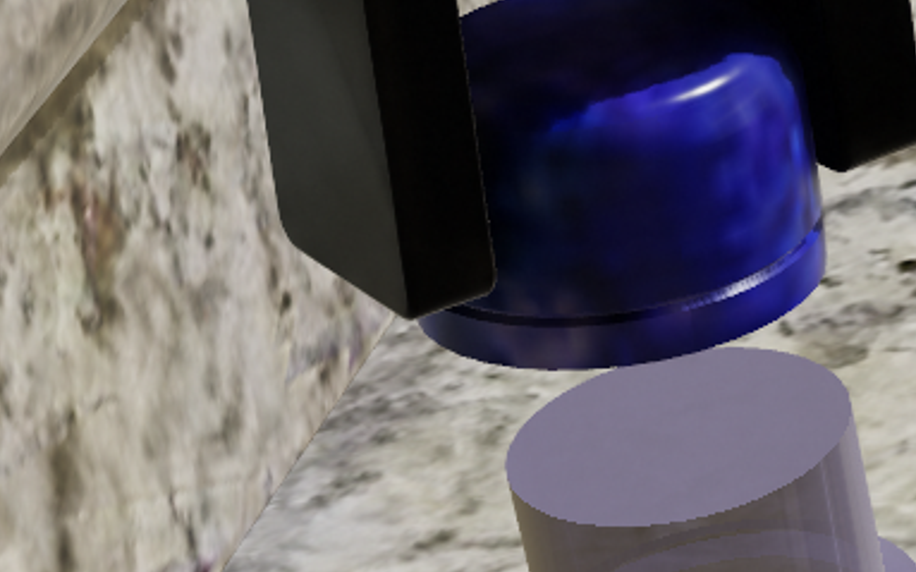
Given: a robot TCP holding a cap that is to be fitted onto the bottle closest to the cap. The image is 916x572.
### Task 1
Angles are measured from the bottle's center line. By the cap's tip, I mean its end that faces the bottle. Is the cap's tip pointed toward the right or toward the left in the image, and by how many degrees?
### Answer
Toward the left, 4.3°
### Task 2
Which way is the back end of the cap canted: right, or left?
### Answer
It's canted right.
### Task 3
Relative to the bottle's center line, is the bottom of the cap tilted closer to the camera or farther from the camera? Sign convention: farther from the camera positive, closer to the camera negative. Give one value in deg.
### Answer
-3.4
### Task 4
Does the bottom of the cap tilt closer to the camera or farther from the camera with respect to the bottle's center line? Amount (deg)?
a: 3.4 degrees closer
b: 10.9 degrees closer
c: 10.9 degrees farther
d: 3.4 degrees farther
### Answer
a
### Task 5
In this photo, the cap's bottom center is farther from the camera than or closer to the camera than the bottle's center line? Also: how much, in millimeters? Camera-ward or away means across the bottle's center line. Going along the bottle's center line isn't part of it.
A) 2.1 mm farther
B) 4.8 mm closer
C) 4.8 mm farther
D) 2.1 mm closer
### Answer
C
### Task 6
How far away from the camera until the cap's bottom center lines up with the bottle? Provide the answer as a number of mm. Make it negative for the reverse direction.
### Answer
-4.8
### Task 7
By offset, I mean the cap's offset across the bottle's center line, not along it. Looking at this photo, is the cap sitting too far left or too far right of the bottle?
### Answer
It's sitting too far left.
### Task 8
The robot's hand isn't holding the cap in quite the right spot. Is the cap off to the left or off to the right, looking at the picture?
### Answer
It's off to the left.
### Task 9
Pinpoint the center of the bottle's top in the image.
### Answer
(677, 433)
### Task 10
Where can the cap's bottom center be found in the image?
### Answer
(621, 282)
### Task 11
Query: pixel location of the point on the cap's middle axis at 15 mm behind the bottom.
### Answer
(593, 93)
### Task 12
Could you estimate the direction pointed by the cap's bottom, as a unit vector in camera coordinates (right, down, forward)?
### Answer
[0.11, 0.88, 0.46]
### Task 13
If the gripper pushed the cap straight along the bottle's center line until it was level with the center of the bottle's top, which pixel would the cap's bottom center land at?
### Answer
(650, 409)
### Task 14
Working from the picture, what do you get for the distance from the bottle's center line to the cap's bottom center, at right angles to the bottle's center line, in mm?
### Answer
5.0 mm
